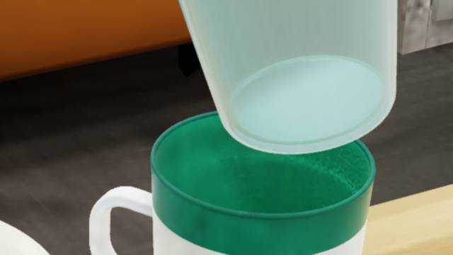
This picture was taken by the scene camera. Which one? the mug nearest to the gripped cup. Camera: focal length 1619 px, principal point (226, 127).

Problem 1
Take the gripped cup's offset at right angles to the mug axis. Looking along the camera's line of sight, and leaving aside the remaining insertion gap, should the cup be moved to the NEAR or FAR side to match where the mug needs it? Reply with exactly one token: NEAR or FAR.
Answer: FAR
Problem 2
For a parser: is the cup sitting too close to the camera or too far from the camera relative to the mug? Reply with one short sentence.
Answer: It is too close to the camera.
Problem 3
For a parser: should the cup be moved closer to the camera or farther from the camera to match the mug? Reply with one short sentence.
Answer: It should be moved farther from the camera.
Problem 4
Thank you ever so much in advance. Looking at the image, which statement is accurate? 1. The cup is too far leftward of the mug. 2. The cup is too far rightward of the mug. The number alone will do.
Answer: 2
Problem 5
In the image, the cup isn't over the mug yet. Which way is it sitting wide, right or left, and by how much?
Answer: Right, 13 mm
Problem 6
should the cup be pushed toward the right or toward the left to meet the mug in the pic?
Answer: toward the left
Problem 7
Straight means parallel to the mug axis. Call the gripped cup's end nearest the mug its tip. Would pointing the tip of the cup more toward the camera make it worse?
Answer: No
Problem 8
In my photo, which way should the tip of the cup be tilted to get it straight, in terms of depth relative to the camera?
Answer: Toward the camera
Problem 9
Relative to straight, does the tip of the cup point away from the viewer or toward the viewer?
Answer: away
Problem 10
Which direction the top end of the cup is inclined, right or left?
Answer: It is inclined to the left.
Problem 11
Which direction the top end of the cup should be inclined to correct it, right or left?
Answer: It should be inclined to the right.
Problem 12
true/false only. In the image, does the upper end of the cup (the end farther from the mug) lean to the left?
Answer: true
